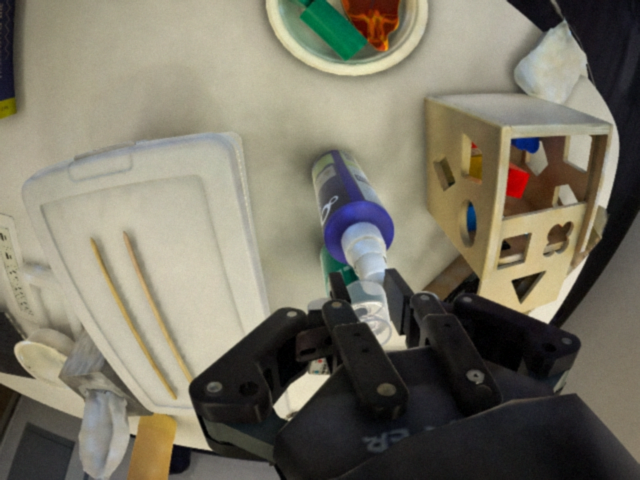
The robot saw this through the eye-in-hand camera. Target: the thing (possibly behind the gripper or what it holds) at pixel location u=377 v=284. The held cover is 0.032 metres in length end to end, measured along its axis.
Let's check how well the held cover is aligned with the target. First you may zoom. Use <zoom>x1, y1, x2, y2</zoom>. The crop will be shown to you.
<zoom>290, 270, 420, 400</zoom>
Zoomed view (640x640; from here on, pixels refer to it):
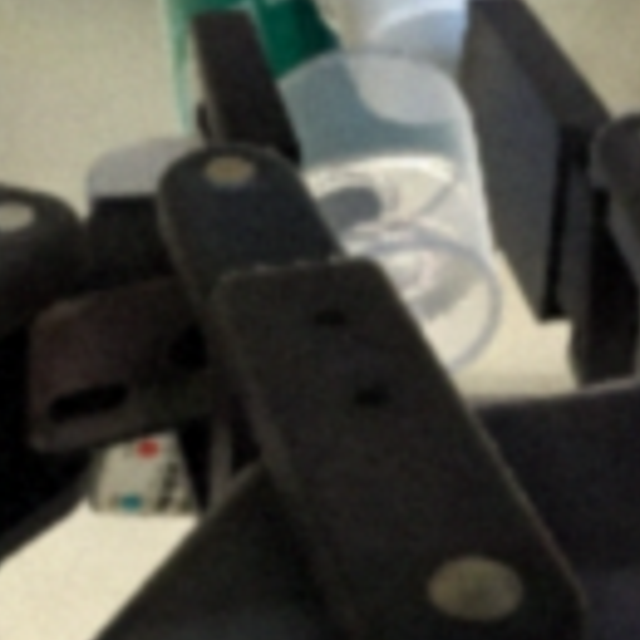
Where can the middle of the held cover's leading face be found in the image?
(358, 145)
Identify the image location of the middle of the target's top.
(431, 70)
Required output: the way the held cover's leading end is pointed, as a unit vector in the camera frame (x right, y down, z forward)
[-0.03, -0.37, 0.93]
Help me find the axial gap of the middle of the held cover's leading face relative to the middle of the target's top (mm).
6 mm
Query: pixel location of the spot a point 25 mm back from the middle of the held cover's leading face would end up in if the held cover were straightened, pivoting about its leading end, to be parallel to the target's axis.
(405, 311)
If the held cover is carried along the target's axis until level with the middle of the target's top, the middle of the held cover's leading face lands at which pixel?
(348, 108)
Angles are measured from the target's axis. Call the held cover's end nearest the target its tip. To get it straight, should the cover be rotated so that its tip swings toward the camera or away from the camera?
Toward the camera
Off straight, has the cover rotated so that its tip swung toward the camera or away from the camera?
Away from the camera
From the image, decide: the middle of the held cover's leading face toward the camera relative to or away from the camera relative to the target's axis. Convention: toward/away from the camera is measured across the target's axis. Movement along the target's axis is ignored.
Away
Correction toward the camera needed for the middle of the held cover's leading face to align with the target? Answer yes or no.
Yes
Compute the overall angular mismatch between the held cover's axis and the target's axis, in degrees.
10.7°
